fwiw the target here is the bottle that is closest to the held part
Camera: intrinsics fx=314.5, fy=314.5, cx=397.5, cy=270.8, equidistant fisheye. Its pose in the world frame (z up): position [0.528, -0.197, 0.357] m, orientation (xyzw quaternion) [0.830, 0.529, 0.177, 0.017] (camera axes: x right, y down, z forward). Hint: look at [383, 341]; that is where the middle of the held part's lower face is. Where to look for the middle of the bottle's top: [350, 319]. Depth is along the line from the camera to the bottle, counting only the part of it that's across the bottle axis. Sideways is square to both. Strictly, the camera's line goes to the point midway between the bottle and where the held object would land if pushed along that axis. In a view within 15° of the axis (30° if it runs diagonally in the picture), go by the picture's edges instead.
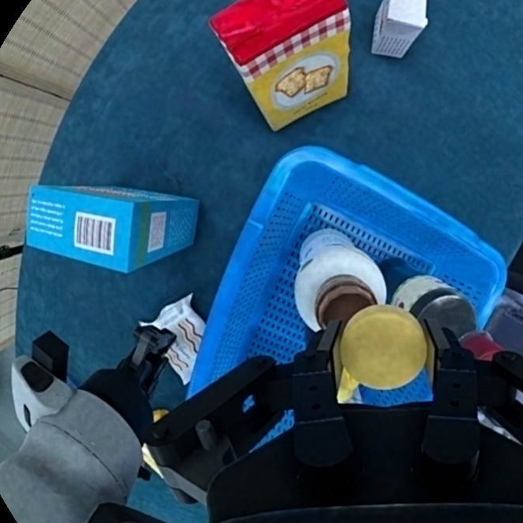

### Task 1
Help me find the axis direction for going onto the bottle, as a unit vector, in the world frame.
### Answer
[0.00, 0.00, -1.00]

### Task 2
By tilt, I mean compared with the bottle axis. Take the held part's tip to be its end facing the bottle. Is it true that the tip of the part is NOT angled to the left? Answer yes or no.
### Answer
yes

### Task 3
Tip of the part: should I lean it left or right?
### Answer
Left.

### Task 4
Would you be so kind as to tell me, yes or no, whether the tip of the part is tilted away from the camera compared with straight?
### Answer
Yes

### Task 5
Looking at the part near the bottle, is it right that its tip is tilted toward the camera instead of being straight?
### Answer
No

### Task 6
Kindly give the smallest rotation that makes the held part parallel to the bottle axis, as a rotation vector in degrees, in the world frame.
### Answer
[-12, 6, 0]

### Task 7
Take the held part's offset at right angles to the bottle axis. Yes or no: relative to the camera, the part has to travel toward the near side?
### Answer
Yes

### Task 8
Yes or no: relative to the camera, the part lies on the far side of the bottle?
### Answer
Yes
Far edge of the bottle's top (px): [361, 343]
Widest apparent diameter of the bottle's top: 60 px
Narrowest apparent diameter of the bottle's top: 55 px
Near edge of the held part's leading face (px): [368, 306]
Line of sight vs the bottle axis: 22°
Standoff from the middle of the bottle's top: 26.9 mm
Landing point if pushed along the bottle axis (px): [372, 322]
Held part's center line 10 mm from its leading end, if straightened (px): [388, 350]
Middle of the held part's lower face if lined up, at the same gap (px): [357, 339]
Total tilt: 14°
